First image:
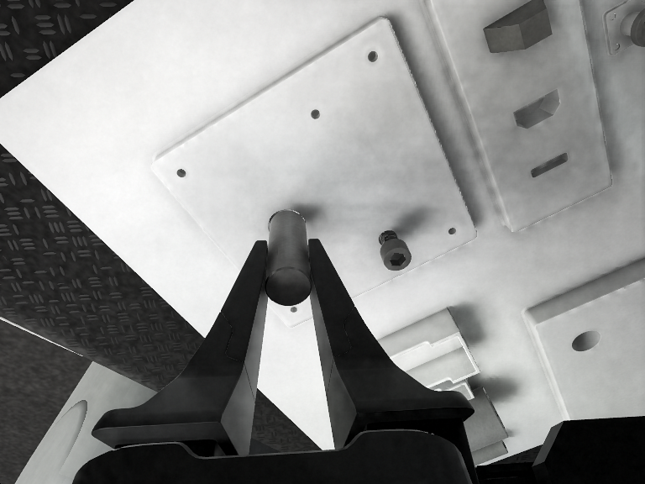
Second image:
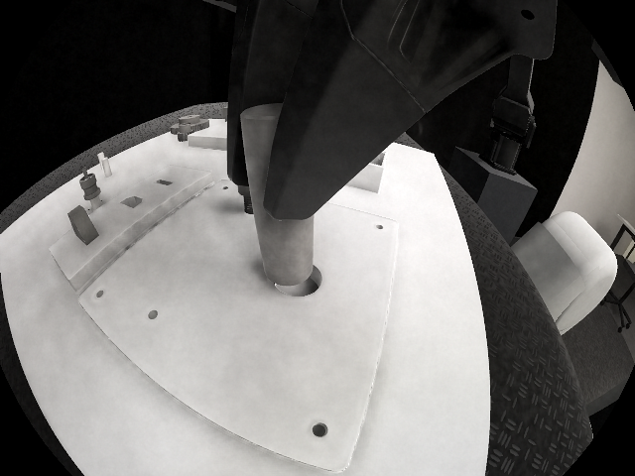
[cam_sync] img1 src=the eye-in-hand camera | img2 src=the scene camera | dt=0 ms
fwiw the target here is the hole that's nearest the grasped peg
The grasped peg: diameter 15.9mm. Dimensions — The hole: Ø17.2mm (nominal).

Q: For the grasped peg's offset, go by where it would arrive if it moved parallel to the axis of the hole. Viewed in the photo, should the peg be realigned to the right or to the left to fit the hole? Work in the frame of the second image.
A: Right

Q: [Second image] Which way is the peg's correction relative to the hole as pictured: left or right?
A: Right

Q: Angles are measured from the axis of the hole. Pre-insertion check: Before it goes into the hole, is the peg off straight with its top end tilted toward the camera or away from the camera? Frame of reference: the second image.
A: Its top end is tilted 3° toward the camera.

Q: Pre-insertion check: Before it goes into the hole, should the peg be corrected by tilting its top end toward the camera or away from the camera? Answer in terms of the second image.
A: Its top end should be tilted 3° away from the camera.

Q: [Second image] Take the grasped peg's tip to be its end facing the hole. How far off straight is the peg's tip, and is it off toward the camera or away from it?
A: 3°, away from the camera

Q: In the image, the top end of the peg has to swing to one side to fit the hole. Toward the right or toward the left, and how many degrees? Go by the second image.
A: Toward the right, 4°

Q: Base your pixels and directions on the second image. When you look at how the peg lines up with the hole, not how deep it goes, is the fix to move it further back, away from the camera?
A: Yes
